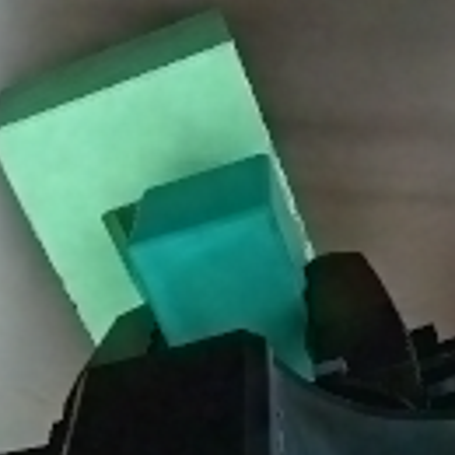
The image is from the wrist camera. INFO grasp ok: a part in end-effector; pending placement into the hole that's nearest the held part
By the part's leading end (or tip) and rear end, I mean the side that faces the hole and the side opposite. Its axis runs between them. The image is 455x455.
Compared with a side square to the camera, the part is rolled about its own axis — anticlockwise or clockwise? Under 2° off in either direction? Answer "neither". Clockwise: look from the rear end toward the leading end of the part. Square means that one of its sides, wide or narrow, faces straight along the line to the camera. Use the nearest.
anticlockwise
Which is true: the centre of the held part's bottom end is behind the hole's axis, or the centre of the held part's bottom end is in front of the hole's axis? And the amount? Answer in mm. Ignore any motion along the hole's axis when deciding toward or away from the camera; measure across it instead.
in front, 10.9 mm
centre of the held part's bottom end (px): (249, 286)
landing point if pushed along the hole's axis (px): (240, 248)
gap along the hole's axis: 16.6 mm
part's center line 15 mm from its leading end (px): (248, 320)
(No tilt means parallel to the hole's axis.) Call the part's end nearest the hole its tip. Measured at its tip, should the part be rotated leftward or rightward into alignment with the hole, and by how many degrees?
Leftward, 7°
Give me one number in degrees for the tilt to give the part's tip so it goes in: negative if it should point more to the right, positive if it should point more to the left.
+7°
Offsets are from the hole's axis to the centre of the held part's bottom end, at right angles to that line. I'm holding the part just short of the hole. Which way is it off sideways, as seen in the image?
Right.
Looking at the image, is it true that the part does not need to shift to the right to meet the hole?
Yes
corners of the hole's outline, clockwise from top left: (98, 214), (219, 170), (299, 360), (192, 398)
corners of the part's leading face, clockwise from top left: (140, 188), (268, 148), (349, 371), (232, 403)
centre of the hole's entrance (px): (205, 293)
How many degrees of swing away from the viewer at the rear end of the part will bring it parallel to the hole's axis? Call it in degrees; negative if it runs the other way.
6
